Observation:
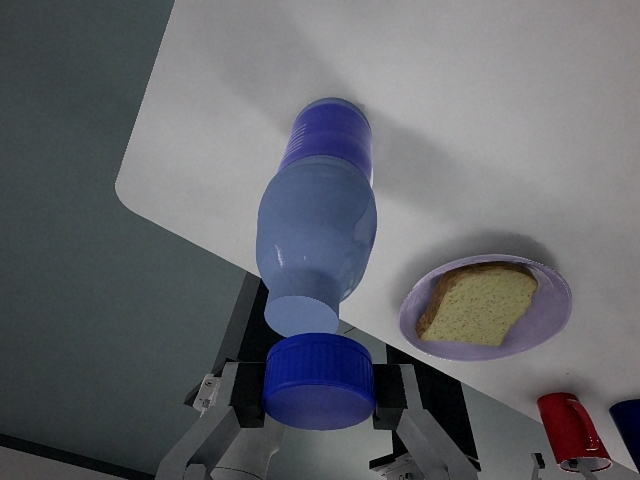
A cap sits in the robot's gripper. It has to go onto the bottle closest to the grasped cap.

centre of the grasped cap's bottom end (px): (319, 362)
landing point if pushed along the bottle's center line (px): (324, 310)
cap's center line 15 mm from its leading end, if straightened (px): (315, 401)
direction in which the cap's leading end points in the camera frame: [0.03, -0.65, 0.76]
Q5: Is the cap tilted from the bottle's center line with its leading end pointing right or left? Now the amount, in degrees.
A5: left, 3.5 degrees
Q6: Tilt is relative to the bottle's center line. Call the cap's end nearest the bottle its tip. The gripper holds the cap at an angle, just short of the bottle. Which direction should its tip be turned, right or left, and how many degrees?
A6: Right, 3.5 degrees
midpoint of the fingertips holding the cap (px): (319, 367)
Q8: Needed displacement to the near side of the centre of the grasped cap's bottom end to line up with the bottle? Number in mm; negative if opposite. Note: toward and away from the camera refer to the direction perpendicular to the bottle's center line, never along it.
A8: -9.3
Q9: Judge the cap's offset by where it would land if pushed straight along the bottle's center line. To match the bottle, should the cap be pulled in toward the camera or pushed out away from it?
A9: Pushed out
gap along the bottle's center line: 24.7 mm
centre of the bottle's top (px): (301, 320)
